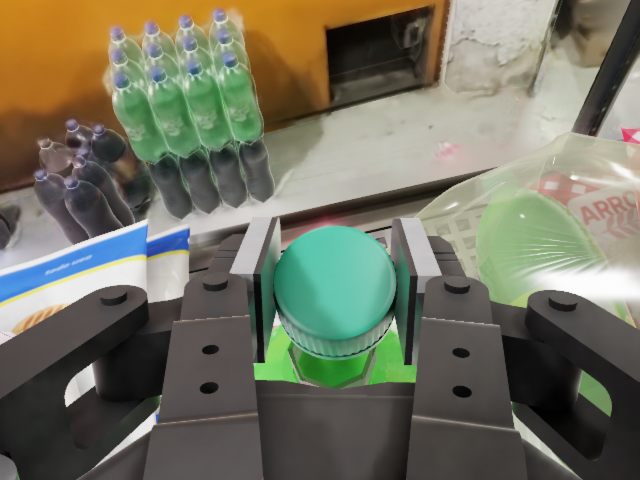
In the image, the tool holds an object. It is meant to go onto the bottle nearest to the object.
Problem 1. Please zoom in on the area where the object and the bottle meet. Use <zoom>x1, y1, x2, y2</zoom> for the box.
<zoom>260, 220, 490, 450</zoom>
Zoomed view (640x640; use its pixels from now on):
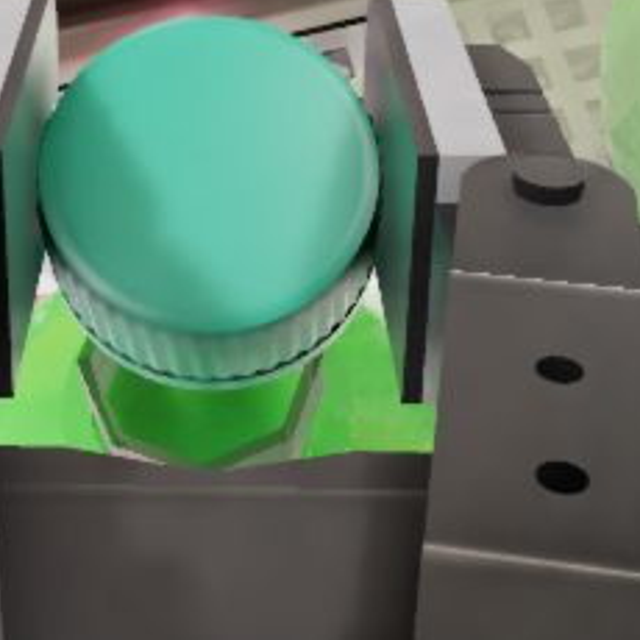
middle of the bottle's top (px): [200, 354]
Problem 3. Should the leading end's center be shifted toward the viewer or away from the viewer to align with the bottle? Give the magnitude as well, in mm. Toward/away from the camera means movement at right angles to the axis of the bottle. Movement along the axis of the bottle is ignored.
4.0 mm toward
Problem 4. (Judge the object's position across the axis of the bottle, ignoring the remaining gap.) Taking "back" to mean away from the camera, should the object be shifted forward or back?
forward
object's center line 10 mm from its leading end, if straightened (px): [207, 179]
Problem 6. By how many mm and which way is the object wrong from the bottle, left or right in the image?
2.5 mm right
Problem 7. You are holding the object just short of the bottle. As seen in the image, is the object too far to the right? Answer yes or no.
Yes
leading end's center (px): [212, 228]
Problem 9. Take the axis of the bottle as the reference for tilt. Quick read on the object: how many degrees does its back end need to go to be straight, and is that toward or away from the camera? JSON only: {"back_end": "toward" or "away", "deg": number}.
{"back_end": "away", "deg": 6}
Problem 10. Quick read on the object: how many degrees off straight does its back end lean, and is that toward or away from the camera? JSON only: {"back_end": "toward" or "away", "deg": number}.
{"back_end": "toward", "deg": 6}
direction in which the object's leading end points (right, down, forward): [0.05, 0.44, 0.90]
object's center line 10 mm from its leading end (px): [209, 190]
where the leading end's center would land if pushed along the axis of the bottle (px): [220, 317]
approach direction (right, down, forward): [0.07, 0.54, 0.84]
